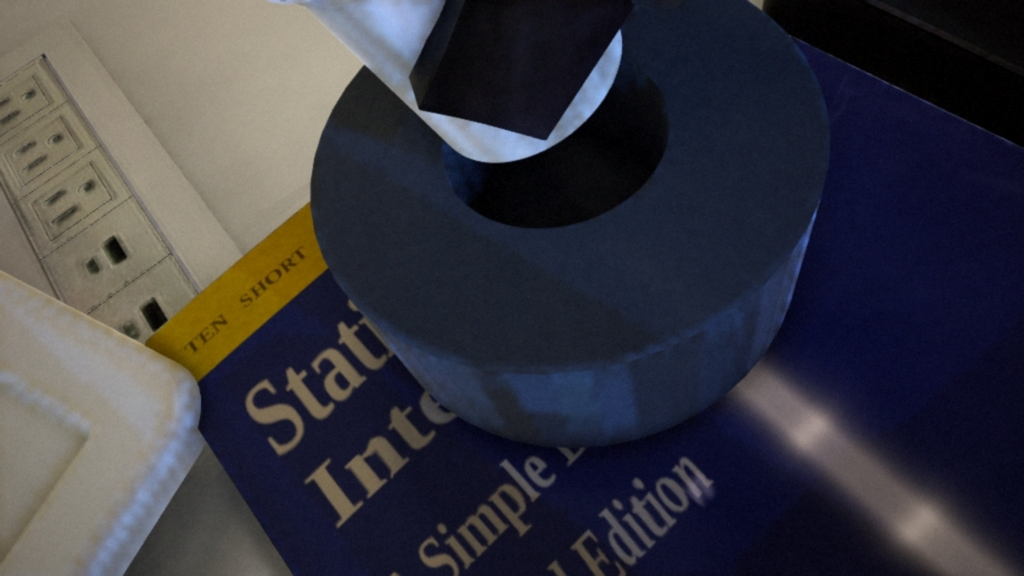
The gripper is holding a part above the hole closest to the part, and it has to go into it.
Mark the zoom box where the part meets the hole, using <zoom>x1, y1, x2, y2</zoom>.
<zoom>310, 0, 820, 510</zoom>
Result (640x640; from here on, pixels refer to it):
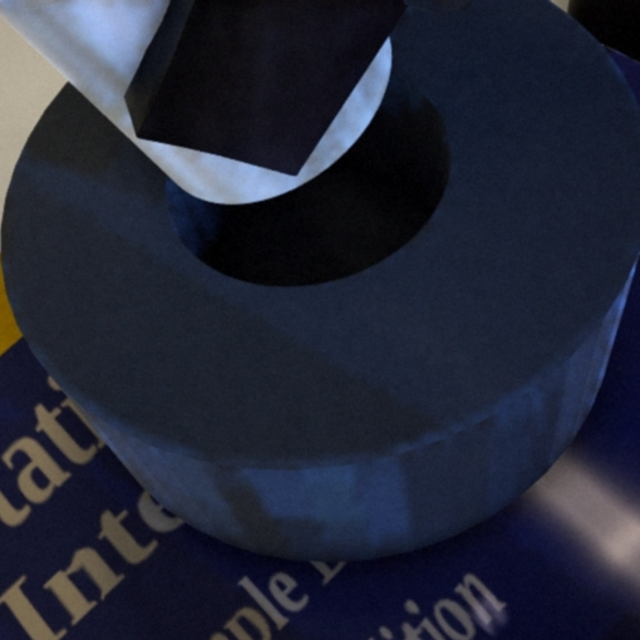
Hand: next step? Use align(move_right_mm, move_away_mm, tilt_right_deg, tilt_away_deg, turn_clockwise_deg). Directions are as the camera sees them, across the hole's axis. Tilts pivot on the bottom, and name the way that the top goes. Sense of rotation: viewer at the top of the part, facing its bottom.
align(2.4, -3.5, 16, 0, 0)
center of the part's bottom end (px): (271, 97)
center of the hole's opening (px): (304, 166)
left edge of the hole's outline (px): (165, 201)
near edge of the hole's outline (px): (331, 282)
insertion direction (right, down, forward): [0.20, 0.48, 0.85]
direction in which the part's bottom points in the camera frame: [0.45, 0.40, 0.80]
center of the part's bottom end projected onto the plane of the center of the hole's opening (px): (285, 153)
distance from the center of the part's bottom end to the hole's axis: 4.2 mm
